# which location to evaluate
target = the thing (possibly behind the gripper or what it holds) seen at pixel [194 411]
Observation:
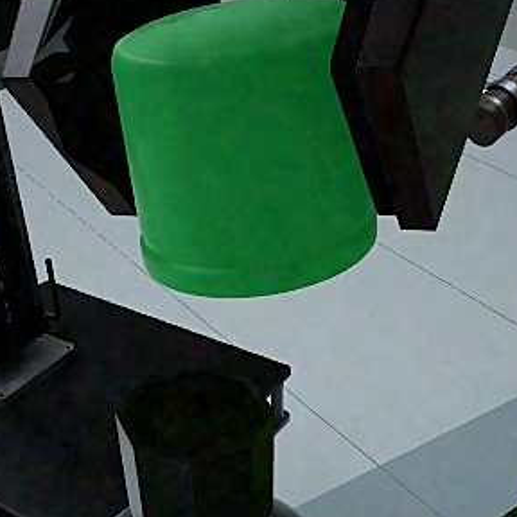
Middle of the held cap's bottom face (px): (258, 243)
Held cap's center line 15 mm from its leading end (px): (245, 121)
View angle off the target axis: 52 degrees
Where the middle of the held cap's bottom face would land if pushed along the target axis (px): (259, 419)
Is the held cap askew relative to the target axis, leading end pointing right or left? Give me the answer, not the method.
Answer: Right
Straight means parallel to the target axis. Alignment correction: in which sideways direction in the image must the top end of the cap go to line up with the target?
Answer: Right
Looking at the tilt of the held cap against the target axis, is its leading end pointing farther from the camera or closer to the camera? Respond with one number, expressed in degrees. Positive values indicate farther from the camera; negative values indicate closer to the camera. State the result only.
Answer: -4
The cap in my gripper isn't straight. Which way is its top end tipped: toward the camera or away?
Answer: Away from the camera.
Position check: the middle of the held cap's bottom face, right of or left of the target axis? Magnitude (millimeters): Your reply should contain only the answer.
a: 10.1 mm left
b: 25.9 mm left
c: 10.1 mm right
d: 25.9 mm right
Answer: c
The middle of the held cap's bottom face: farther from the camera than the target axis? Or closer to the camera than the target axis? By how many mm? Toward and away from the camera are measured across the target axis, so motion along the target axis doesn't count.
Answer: 2.7 mm closer
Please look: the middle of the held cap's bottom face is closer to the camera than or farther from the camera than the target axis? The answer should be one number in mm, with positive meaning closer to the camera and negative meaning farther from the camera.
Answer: +2.7
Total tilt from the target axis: 7 degrees
